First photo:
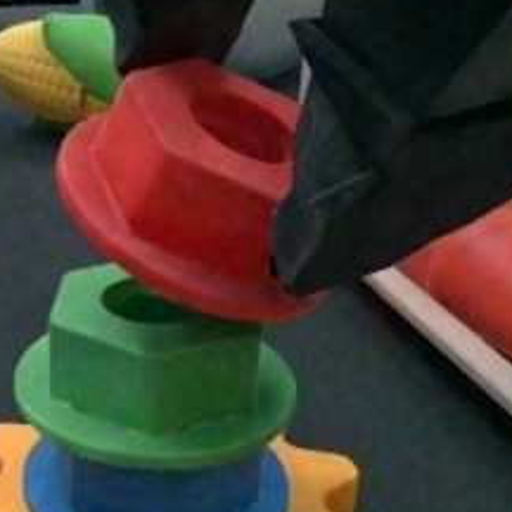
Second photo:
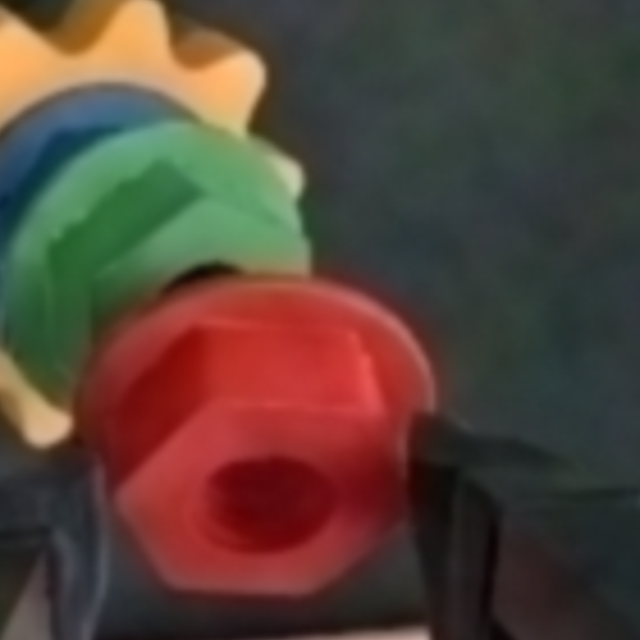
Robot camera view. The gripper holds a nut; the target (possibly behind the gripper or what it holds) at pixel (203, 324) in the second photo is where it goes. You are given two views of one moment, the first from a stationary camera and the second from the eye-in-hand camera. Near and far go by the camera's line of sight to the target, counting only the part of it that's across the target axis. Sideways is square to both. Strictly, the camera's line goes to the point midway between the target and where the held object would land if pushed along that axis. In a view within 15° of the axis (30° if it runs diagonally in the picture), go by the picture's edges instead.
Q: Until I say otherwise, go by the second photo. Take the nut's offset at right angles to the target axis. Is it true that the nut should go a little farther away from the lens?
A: No

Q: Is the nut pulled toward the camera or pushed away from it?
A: pushed

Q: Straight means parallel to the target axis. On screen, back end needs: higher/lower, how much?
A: Higher, 26°

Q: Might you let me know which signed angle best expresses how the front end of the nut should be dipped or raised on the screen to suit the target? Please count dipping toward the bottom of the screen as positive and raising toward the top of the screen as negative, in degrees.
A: +26°

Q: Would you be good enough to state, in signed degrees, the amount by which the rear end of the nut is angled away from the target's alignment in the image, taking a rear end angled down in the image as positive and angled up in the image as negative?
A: +26°

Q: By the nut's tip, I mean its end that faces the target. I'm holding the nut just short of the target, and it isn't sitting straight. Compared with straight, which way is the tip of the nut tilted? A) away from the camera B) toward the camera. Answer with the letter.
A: A

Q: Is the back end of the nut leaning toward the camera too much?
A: Yes

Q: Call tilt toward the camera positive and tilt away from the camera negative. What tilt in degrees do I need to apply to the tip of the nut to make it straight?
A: +5°

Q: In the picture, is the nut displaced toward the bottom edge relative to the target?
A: Yes

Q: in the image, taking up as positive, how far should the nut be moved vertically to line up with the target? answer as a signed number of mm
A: +2.9 mm

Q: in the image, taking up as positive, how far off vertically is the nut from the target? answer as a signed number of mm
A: -2.9 mm
